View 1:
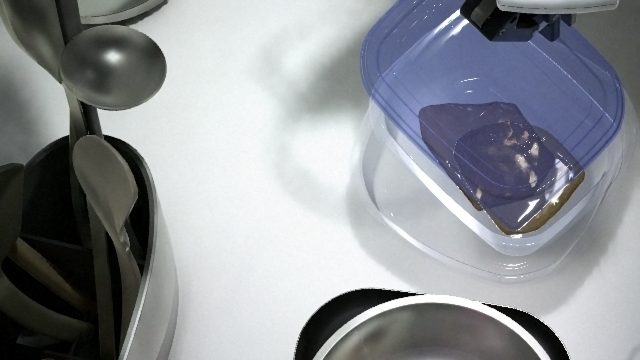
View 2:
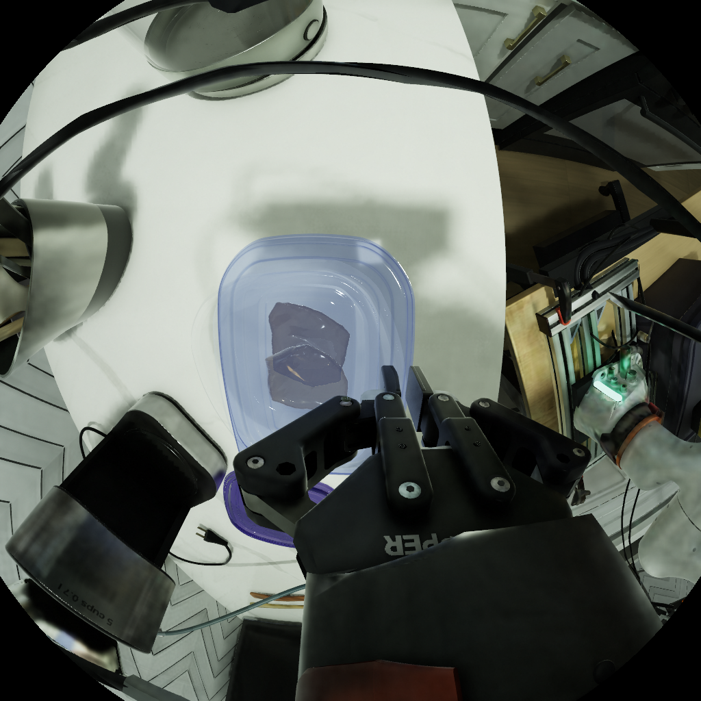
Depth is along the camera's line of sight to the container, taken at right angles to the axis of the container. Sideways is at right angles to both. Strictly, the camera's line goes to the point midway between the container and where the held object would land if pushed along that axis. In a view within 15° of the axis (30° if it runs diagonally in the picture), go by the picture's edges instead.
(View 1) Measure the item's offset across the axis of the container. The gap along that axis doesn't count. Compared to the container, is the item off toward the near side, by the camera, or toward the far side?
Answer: Toward the far side, 24.0 mm.
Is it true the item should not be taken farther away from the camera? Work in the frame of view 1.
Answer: Yes
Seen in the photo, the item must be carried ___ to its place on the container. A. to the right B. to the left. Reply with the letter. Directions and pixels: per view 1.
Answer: A
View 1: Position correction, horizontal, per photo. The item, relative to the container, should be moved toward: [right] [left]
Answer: Right
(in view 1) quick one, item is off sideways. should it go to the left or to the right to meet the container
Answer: to the right
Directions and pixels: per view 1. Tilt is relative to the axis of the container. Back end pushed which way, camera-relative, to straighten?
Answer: Away from the camera.
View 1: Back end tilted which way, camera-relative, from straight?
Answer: Toward the camera.
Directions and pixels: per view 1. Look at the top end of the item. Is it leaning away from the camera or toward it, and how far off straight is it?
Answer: Toward the camera, 2 degrees
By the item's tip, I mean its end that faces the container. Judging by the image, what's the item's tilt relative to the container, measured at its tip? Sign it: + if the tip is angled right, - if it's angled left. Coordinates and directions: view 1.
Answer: 4°
